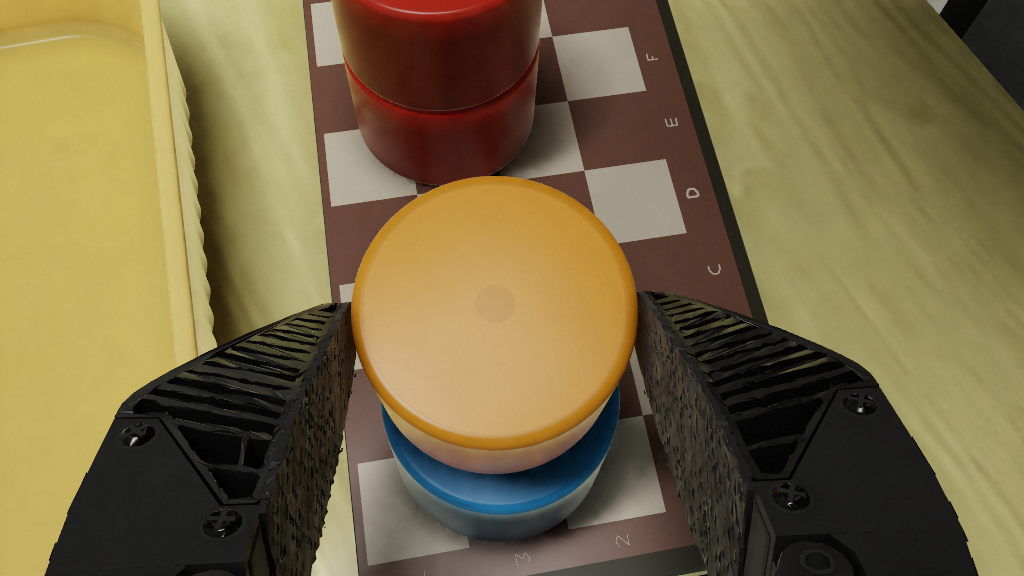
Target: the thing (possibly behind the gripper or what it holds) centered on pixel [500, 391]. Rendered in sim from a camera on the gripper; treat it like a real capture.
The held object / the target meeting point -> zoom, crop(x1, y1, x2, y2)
crop(240, 16, 800, 576)
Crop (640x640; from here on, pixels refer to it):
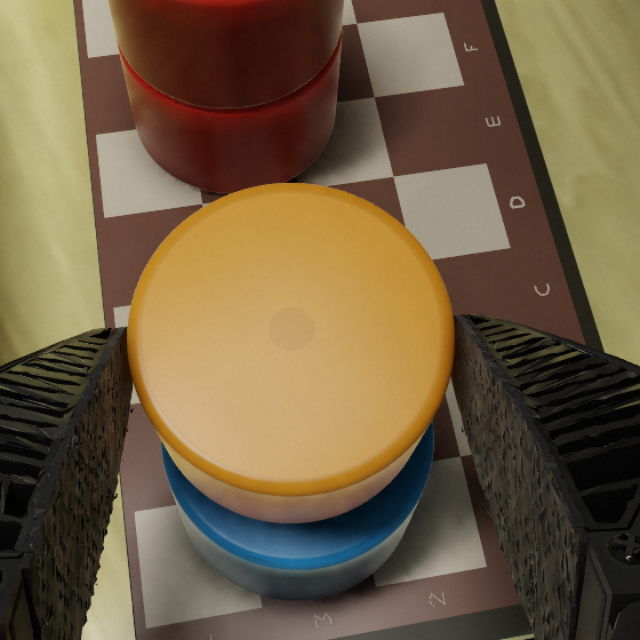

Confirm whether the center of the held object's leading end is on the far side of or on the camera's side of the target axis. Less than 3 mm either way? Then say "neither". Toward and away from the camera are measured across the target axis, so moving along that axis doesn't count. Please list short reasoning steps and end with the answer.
Bottom at (290,386), target at (298,429)
Gap along the axis ≈ 4.2 mm
Pushed straight on, it lands at (290,393)
Its miss has a component of 35.1 px away from the camera
Scale that way ≈ 4.75 px/mm
Offset = 35.1 / 4.75 = 7.4 mm
=> far side

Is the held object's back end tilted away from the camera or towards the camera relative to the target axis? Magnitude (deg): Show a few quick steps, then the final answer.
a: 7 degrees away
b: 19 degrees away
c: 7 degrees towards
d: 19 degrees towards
Bottom at (290,386)
30 mm back along its center line: (291,340)
If it were straight, that would be at (292,322)
The difference has a component of 18.1 px towards the camera
At about 5.35 px/mm, that's 18.1 / 5.35 = 3.4 mm
Its back end leans asin(3.4 / 30) = 7° that way, so its bottom points away from the camera
=> c

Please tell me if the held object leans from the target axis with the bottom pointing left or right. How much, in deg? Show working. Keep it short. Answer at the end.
Bottom at (290,386)
30 mm back along its center line: (291,340)
If it were straight, that would be at (292,322)
The difference has a component of 0.1 px left
At about 5.86 px/mm, that's 0.1 / 5.86 = 0.0 mm
Its back end leans asin(0.0 / 30) = 0° that way
=> 0 degrees
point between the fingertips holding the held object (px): (290,331)
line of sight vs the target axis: 19 degrees
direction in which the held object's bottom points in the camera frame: [-0.02, 0.32, 0.95]
